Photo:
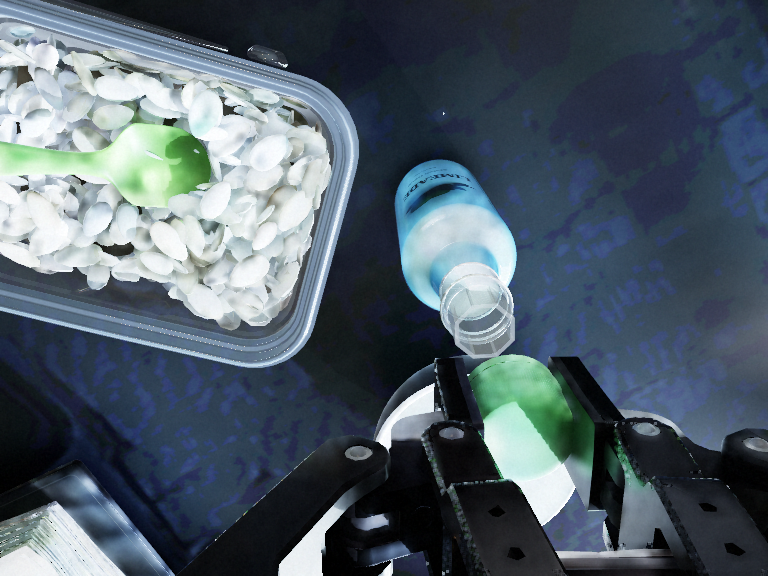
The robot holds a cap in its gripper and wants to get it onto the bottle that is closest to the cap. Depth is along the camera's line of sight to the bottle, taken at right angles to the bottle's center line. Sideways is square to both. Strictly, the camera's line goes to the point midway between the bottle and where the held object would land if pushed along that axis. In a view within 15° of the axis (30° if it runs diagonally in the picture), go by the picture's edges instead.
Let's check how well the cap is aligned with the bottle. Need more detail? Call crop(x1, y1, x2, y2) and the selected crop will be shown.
crop(340, 270, 600, 530)
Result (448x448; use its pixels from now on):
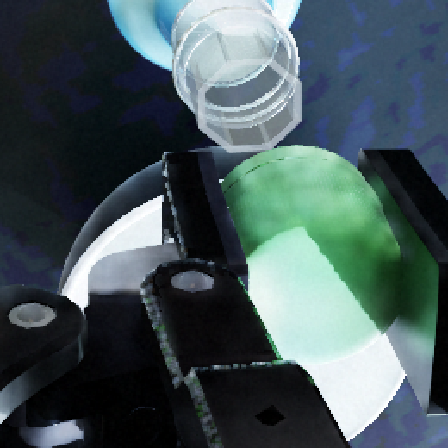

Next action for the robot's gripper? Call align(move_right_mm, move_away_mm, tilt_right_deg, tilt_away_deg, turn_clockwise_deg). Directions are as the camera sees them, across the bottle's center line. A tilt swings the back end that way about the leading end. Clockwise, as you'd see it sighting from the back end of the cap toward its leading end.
align(0.0, 3.6, 1, -1, 0)

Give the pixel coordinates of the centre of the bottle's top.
[249, 105]

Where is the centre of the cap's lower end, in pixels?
[290, 217]

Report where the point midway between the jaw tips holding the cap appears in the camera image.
[283, 209]

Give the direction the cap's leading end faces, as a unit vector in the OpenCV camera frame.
[-0.01, -0.40, 0.91]

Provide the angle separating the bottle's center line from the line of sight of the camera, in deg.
28

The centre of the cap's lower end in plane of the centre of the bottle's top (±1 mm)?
No

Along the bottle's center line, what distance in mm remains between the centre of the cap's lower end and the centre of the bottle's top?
44 mm

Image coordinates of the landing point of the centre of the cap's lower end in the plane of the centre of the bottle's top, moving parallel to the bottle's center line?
[243, 89]
